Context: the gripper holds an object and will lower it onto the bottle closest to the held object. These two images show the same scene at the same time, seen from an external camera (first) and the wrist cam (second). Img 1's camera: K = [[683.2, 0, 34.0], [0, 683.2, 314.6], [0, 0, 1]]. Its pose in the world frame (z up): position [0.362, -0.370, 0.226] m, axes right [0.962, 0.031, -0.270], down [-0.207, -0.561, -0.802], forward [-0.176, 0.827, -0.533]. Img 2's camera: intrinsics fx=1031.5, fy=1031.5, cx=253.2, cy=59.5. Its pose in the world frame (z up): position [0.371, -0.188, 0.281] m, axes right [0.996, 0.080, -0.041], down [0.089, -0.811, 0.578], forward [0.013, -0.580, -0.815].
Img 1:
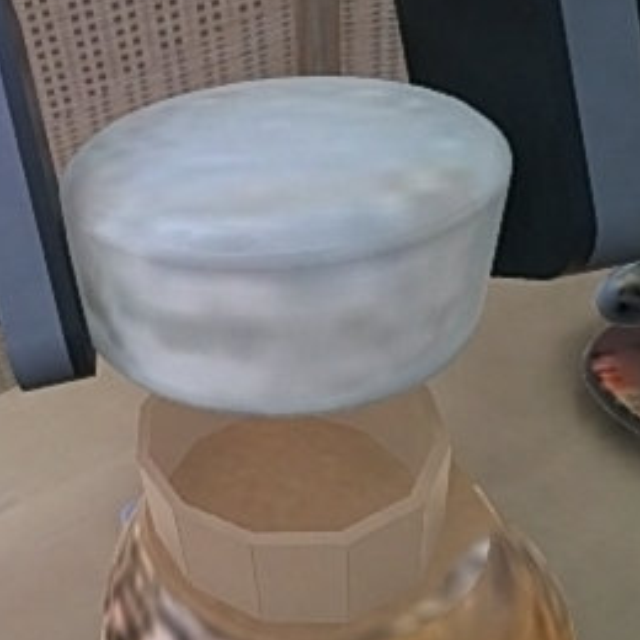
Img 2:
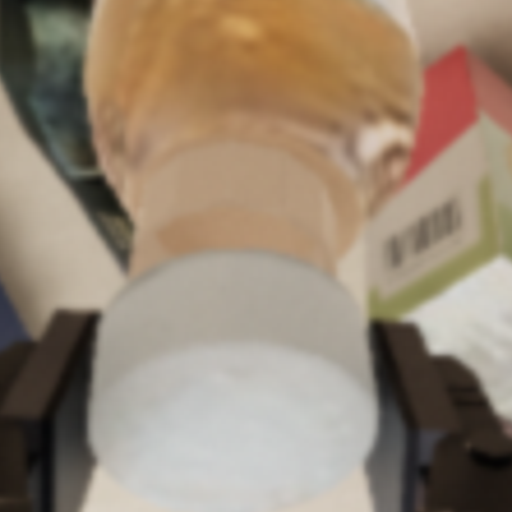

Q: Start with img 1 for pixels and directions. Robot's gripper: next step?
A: Swing the object's tail end 5° to the left, pivoting on its leading end. Move the object 3.6 mm toward the viewer. Then push it straight on.
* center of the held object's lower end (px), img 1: (263, 293)
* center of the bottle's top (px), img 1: (279, 421)
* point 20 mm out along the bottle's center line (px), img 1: (263, 274)
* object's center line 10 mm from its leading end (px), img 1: (263, 208)
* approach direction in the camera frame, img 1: [0.27, 0.80, 0.53]
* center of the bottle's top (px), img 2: (232, 276)
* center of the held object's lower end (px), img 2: (231, 338)
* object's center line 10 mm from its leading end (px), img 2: (233, 397)
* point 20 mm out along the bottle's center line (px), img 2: (224, 380)
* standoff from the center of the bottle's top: 15.3 mm
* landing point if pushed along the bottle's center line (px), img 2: (236, 260)
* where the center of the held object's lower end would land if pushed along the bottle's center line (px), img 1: (275, 399)

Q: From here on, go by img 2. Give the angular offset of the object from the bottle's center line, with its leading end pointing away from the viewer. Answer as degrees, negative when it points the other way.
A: 0
